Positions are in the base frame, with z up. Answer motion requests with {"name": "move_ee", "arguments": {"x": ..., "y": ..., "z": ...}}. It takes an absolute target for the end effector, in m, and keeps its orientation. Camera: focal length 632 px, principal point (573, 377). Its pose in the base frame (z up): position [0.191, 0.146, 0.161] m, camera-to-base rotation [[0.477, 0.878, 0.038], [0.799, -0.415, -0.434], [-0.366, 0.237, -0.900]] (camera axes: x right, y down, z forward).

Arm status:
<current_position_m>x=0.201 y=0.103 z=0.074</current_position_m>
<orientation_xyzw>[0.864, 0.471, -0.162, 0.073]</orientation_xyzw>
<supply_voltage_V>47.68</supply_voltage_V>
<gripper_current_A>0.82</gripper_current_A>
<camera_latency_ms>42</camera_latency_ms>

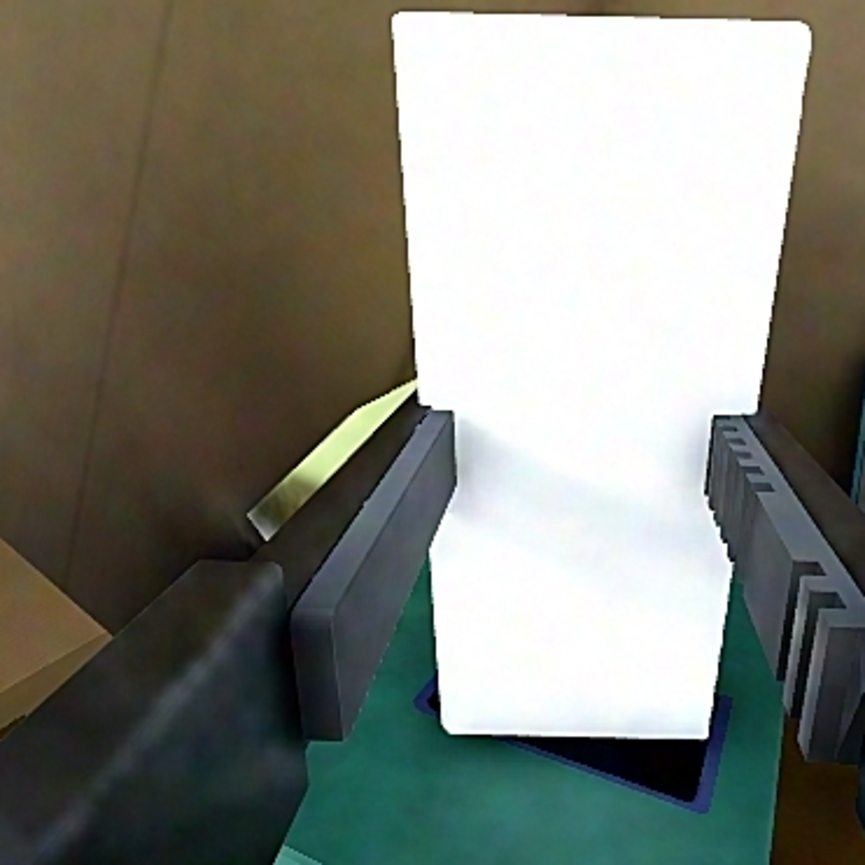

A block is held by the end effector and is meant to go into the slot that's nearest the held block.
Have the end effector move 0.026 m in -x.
{"name": "move_ee", "arguments": {"x": 0.175, "y": 0.103, "z": 0.074}}
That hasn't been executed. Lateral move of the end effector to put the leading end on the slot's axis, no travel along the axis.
{"name": "move_ee", "arguments": {"x": 0.201, "y": 0.103, "z": 0.074}}
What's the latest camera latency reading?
42 ms
